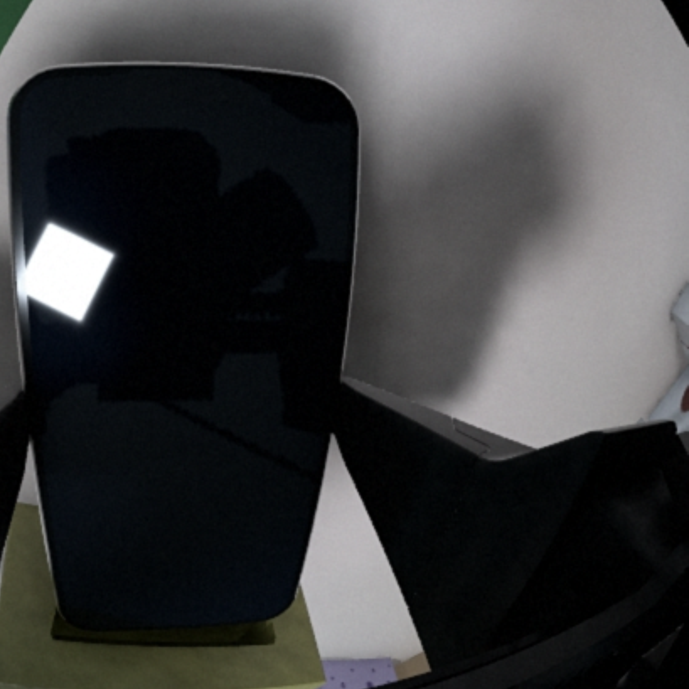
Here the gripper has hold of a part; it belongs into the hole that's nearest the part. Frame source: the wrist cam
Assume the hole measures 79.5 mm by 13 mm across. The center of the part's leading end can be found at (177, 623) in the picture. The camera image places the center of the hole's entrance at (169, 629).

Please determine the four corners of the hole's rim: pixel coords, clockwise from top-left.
(50, 603), (270, 613), (277, 644), (48, 639)
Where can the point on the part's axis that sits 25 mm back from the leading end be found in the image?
(180, 569)
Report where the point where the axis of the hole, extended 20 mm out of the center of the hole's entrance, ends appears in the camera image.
(188, 604)
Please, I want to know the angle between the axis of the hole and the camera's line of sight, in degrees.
28.8
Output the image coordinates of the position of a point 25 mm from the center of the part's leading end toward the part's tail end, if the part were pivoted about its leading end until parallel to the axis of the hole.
(204, 587)
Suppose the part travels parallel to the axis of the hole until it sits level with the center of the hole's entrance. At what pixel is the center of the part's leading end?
(169, 634)
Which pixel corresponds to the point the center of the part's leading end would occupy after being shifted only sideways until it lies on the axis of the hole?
(177, 618)
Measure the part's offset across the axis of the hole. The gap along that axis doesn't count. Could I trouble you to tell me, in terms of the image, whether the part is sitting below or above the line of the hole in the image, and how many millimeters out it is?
Below, 1.8 mm
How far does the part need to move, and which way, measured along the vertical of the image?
1.8 mm toward the top
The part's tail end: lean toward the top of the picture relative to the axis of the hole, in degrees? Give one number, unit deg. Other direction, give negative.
+14.6
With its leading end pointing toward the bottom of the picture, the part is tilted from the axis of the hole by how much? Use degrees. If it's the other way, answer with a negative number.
+14.6
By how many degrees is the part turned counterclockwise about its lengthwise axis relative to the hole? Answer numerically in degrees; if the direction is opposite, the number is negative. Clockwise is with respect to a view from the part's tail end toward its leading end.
-3.0
